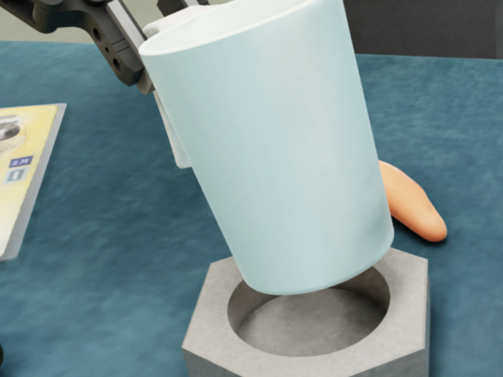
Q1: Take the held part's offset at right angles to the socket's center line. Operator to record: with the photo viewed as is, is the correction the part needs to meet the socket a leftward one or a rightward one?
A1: Leftward
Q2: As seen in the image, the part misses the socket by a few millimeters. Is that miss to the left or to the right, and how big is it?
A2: To the right, 7 mm
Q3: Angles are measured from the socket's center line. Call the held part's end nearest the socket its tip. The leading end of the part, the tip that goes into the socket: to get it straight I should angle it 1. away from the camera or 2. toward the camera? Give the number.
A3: 1
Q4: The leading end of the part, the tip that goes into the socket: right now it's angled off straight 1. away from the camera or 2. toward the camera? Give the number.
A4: 2
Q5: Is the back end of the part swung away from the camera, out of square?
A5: Yes
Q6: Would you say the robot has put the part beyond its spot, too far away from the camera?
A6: Yes
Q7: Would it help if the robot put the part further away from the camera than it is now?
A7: No
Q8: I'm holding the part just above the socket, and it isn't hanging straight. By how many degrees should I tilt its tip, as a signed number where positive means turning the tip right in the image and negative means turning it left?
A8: -9°
